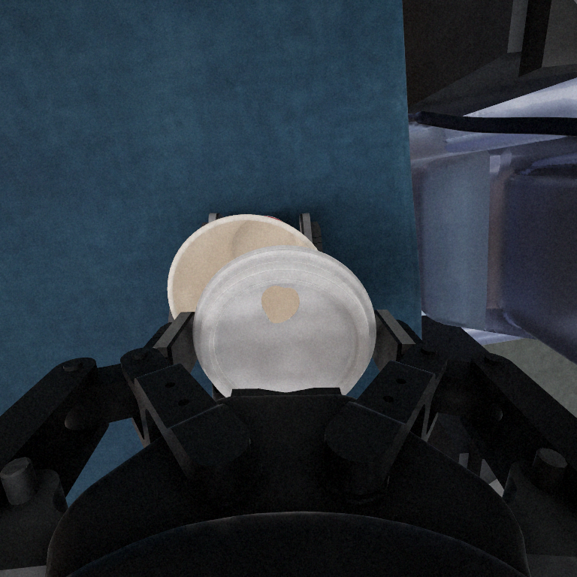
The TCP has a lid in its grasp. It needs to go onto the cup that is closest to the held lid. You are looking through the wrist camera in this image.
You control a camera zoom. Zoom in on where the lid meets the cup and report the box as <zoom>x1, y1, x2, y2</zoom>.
<zoom>90, 110, 450, 470</zoom>
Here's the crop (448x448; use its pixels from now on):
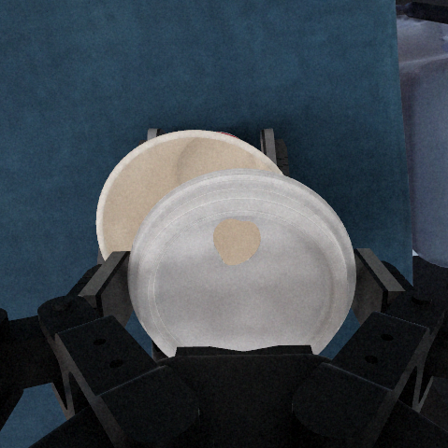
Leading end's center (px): x=242, y=278
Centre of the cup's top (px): x=198, y=235
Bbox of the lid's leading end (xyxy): [129, 168, 354, 368]
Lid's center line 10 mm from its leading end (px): x=242, y=292
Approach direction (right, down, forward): [-0.01, -0.34, 0.94]
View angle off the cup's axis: 23°
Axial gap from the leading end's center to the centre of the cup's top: 11.1 mm
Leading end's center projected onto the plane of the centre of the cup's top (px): x=242, y=265
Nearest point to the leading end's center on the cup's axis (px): x=195, y=246
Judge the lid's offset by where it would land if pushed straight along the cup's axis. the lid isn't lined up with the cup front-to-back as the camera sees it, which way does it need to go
forward, toward the camera
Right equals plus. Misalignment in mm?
18.5 mm
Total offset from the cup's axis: 21.1 mm
